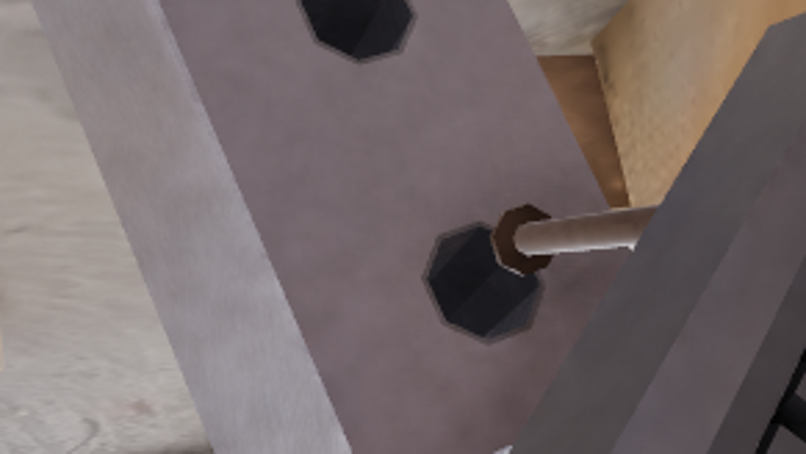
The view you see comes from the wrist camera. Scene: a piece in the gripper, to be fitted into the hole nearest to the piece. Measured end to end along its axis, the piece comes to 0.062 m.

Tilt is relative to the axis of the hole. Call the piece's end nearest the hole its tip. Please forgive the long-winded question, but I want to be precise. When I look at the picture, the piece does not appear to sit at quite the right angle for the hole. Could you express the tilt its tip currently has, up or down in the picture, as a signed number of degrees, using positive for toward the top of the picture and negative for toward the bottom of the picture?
+17.8°
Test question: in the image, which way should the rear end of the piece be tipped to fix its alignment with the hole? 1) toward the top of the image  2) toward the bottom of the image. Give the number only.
1
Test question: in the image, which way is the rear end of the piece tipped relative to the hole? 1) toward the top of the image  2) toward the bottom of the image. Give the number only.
2
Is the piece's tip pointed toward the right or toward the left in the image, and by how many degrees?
Toward the left, 3.8°
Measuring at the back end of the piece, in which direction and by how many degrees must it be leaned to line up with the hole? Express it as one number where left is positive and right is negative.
+3.8°
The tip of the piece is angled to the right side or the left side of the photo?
It is angled to the left side.
